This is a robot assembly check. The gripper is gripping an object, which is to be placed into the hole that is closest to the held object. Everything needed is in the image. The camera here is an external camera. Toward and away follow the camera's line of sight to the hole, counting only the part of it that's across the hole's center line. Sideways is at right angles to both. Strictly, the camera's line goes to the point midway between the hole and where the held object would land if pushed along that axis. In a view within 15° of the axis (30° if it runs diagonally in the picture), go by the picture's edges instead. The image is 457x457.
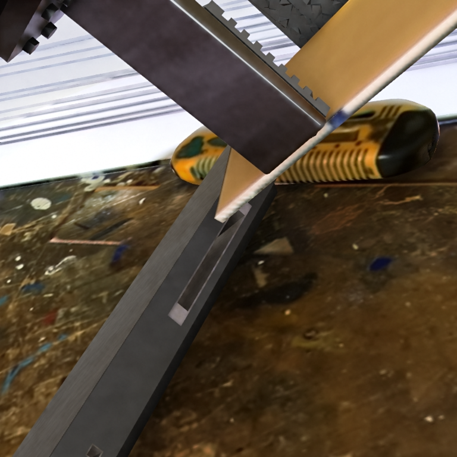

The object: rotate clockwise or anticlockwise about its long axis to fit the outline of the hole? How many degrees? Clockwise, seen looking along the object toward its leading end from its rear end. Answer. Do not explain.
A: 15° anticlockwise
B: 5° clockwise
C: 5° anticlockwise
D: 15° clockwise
D

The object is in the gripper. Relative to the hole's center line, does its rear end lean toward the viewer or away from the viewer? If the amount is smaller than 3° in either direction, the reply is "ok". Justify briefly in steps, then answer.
Leading end at [231, 164]
50 mm back along its center line: [333, 69]
If it were straight, that would be at [334, 69]
The difference has a component of 1.0 px toward the viewer
At about 2.0 px/mm, that's 1.0 / 2.0 = 0.5 mm
Its rear end leans asin(0.5 / 50) = 1° that way, so its leading end points away from the viewer
Answer: ok

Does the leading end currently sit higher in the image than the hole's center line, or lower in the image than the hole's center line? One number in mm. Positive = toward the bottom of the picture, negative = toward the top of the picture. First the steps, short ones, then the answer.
Leading end at [231, 164], hole at [213, 256]
Gap along the axis ≈ 23.8 mm
Pushed straight in, it lands at [191, 199]
Its miss has a component of 56.7 px toward the top of the picture
Scale that way ≈ 3.02 px/mm
Offset = 56.7 / 3.02 = 18.8 mm
Answer: -18.8
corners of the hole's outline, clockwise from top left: [235, 207], [244, 215], [187, 311], [177, 302]
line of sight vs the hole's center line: 43°
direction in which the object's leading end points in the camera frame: [-0.54, 0.44, 0.71]
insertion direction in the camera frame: [-0.55, 0.45, 0.70]
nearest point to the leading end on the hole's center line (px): [255, 223]
